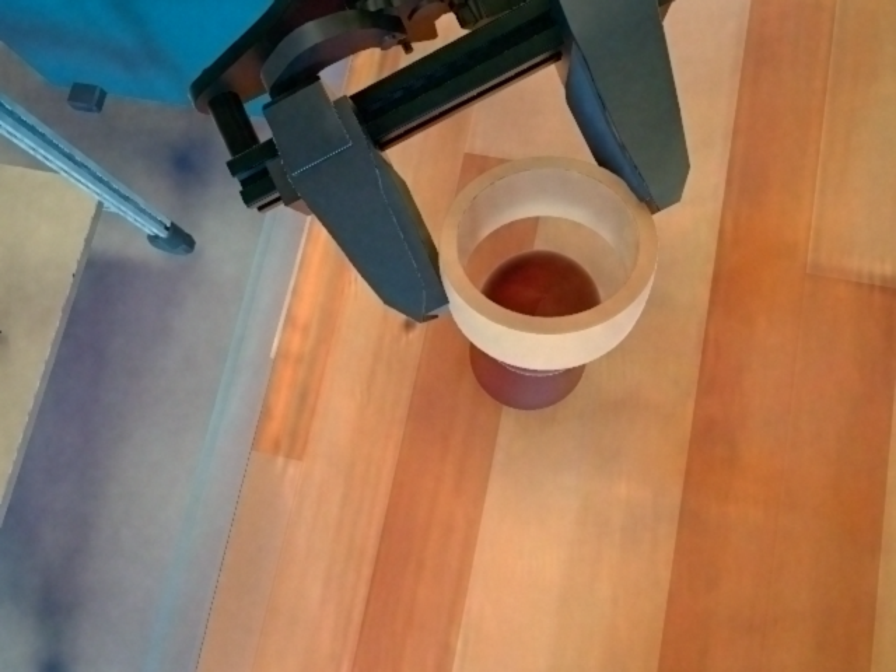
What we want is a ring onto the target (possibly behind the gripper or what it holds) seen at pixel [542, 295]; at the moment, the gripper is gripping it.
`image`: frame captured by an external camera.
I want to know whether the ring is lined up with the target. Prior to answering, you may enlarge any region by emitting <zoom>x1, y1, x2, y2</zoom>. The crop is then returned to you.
<zoom>380, 100, 690, 410</zoom>
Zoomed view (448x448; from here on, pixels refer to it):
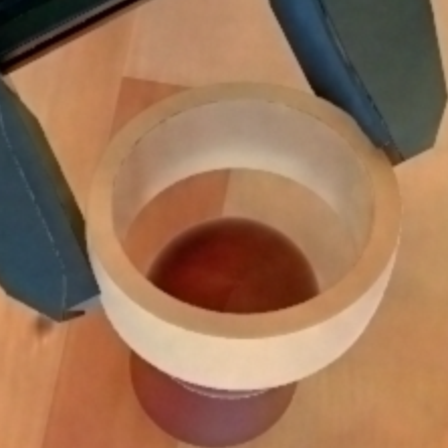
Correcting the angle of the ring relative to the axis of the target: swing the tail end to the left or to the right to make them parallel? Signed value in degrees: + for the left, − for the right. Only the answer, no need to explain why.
-5
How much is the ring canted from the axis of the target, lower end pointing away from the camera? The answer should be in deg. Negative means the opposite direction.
-15
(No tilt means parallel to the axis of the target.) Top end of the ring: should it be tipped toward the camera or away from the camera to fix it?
toward
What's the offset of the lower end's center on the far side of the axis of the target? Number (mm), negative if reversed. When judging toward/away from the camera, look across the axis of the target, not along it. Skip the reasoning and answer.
0
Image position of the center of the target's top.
(235, 283)
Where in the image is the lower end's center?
(236, 262)
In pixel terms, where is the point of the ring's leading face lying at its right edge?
(380, 290)
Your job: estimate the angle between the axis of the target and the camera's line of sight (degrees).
15 degrees
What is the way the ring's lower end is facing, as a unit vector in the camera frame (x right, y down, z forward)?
[0.09, 0.46, 0.88]
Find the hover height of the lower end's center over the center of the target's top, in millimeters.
10 mm
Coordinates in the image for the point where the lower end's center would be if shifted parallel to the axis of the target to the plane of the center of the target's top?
(232, 280)
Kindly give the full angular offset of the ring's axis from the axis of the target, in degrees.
16 degrees
